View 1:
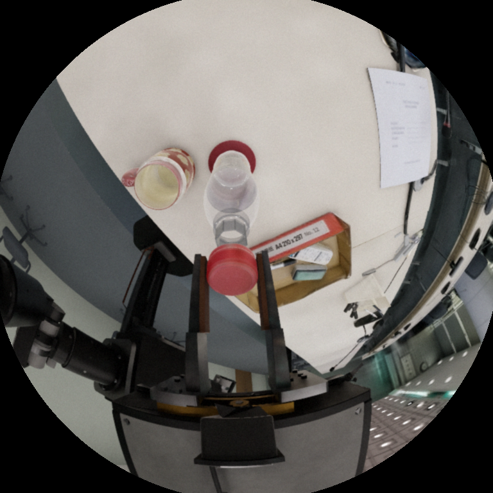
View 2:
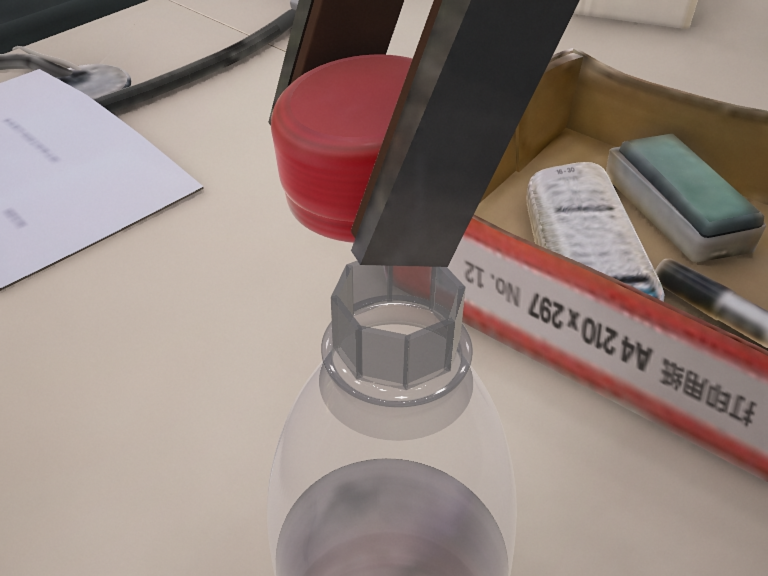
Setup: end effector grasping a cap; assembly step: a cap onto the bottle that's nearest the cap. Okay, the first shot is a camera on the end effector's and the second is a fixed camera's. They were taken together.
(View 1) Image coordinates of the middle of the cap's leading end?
(231, 262)
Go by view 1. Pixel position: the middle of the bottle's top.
(231, 242)
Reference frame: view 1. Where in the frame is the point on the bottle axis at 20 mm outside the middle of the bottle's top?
(231, 260)
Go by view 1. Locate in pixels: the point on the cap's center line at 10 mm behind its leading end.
(232, 272)
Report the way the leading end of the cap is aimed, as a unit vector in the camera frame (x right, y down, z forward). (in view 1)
[-0.08, -0.58, 0.81]
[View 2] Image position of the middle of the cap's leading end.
(375, 185)
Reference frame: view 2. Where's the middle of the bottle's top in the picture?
(399, 291)
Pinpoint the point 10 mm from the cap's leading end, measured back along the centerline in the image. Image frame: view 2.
(369, 137)
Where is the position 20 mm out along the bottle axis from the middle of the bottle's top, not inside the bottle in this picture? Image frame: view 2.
(401, 211)
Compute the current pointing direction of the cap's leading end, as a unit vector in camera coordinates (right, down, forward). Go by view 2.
[0.09, 0.72, 0.69]
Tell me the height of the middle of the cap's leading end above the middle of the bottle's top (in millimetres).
26.7
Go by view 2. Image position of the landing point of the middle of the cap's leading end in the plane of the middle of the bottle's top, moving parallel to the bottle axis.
(375, 296)
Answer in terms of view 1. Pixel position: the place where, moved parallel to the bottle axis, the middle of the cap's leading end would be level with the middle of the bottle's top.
(231, 237)
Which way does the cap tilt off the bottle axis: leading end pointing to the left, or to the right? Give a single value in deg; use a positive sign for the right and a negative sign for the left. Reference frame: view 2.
+6
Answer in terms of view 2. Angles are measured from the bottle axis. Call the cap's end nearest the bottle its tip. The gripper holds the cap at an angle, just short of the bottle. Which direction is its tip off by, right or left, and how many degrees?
Right, 6 degrees
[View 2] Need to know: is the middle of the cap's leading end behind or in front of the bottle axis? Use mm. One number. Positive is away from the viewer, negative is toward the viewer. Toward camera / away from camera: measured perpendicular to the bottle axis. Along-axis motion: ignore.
-1.6
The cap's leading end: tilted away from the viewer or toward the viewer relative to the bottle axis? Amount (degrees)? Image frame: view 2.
2° away
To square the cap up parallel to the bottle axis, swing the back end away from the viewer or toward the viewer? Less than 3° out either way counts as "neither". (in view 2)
neither
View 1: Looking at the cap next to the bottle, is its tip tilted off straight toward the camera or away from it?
Its tip is tilted off away from the camera.
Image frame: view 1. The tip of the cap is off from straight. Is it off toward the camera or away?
away
